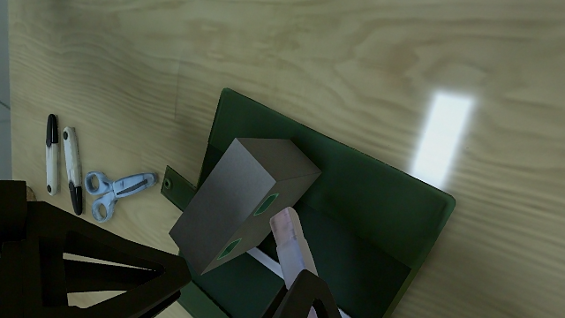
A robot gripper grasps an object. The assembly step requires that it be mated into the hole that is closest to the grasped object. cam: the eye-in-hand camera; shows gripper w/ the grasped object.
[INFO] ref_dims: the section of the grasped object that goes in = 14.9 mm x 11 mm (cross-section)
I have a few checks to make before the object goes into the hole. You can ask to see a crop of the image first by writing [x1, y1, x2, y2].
[220, 180, 350, 310]
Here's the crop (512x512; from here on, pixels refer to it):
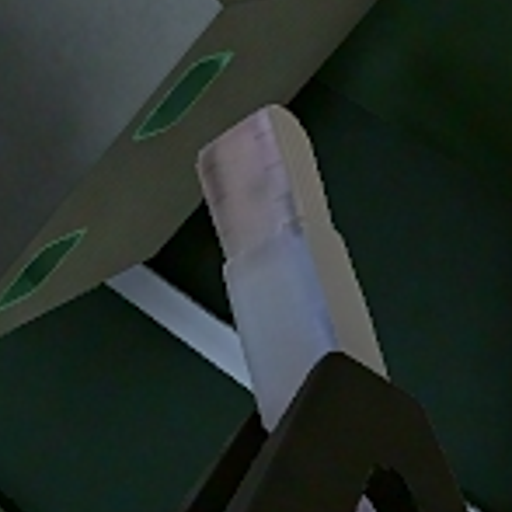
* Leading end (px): [246, 130]
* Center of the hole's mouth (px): [183, 95]
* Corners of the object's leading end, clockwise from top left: [191, 146], [265, 95], [301, 114], [228, 163]
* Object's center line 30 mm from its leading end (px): [302, 321]
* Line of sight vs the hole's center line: 75 degrees
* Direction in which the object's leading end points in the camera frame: [-0.24, -0.71, 0.66]
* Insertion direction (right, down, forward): [-0.66, -0.68, 0.32]
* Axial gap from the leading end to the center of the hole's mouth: 10.0 mm
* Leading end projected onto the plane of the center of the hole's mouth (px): [201, 80]
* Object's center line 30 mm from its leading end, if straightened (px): [389, 290]

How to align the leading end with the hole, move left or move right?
Left

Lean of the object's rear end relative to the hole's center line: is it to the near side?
Yes

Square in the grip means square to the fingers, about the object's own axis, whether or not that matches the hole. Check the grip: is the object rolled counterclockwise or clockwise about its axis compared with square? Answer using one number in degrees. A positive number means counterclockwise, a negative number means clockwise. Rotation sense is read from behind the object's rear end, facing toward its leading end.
-14

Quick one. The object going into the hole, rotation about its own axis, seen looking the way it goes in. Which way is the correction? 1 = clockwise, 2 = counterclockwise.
2

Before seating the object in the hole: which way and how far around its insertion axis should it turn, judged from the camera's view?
counterclockwise 9°

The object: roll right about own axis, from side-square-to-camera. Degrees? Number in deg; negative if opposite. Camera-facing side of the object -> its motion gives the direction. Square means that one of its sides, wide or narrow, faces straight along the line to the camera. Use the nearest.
-30
